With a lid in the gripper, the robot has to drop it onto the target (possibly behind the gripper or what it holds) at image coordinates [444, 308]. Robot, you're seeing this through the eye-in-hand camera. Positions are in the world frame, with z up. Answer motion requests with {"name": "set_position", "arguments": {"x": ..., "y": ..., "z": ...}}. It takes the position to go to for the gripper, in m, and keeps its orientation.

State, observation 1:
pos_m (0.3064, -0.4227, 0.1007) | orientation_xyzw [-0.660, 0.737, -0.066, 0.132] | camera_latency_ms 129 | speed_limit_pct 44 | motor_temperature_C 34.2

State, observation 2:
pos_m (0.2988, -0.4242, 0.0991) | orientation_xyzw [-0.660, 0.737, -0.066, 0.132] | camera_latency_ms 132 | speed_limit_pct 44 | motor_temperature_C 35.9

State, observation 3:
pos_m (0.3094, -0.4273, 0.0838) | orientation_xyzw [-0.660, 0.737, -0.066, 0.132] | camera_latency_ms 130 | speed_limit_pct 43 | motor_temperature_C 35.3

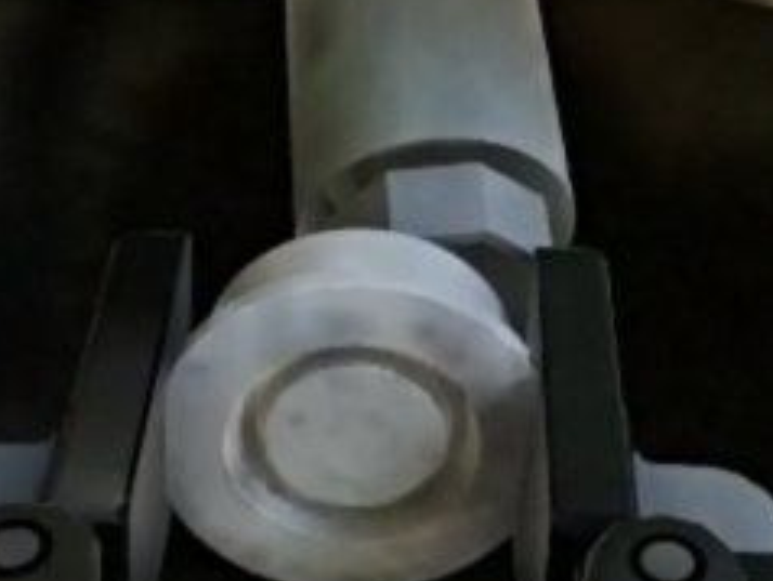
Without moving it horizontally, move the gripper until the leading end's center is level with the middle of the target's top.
{"name": "set_position", "arguments": {"x": 0.3094, "y": -0.4273, "z": 0.0778}}
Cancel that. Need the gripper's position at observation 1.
(0.3064, -0.4227, 0.1007)
